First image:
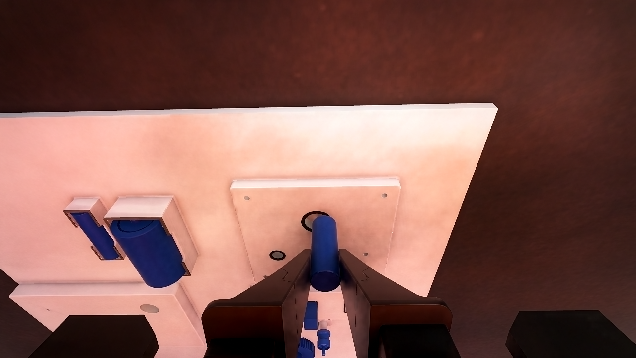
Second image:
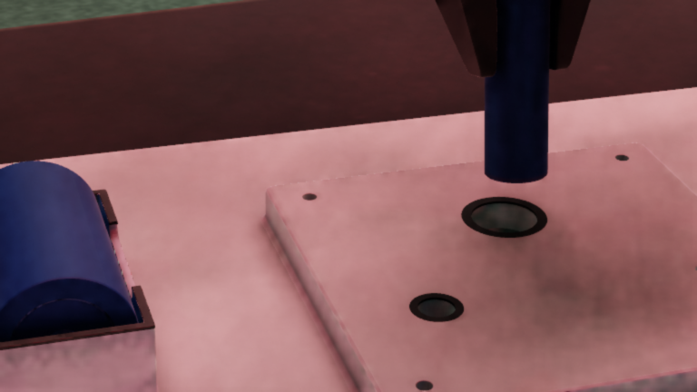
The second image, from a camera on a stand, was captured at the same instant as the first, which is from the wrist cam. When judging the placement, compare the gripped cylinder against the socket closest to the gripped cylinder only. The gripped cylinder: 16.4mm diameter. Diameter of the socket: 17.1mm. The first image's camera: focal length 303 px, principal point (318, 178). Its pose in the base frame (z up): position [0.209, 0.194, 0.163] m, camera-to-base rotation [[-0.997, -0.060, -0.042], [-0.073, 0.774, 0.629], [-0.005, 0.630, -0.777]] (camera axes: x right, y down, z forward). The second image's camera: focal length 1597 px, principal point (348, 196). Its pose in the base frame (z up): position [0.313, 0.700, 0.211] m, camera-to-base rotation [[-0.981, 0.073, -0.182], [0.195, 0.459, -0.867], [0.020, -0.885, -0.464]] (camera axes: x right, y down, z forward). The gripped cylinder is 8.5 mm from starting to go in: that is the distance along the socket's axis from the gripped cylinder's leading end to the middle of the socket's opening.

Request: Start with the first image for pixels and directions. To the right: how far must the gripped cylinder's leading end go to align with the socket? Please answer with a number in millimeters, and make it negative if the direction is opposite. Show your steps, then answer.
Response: Leading end at (324, 224), socket at (316, 222)
Gap along the axis ≈ 8.5 mm
Pushed straight in, it lands at (324, 215)
Its miss has a component of 7.3 px to the right
Scale that way ≈ 1.43 px/mm
Offset = 7.3 / 1.43 = 5.1 mm
Answer: -5.1
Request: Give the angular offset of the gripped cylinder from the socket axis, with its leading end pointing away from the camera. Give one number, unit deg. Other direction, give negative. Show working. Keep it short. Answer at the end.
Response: Leading end at (324, 224)
30 mm back along its center line: (324, 256)
If it were straight, that would be at (324, 262)
The difference has a component of 5.3 px nearer to the camera
At about 1.03 px/mm, that's 5.3 / 1.03 = 5.1 mm
Its rear end leans asin(5.1 / 30) = 10° that way, so its leading end points further from the camera
Answer: 10
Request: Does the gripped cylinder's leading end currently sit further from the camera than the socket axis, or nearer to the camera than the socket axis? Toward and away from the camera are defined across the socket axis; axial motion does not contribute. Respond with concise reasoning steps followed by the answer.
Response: The first image: leading end at (324, 224), socket at (316, 222)
The second image: leading end at (516, 174), socket at (504, 216)
Let g be the gap along the axis, d the offset away from the first image's camera, and s the offset to the right in the first image
s ≈ 5.1 mm
In the first image it looks 1.7 mm out along the axis: 0.73 g + 0.68 d - 0.01 s = 1.7
In the second image it looks 11.2 mm out along the axis: 0.88 g - 0.44 d + 0.18 s = 11.2
Solving: g = 8.4 mm, d = -6.5 mm
Answer: Nearer
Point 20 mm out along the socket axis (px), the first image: (316, 244)
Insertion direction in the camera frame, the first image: [0.01, -0.63, 0.78]
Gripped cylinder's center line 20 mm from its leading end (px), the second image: (516, 99)
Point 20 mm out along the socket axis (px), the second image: (509, 147)
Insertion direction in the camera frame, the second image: [-0.02, 0.89, 0.46]
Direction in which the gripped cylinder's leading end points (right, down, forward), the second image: [0.03, 0.95, 0.31]
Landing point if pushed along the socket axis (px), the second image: (513, 203)
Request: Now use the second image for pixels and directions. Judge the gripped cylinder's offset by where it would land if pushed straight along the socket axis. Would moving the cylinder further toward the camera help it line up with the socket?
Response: Yes
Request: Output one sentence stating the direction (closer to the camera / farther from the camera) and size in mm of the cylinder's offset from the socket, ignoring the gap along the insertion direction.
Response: The cylinder is 8.0 mm farther from the camera.
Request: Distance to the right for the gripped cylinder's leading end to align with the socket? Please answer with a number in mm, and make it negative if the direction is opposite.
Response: -2.2
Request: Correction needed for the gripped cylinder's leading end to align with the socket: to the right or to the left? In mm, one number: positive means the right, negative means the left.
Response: -2.2
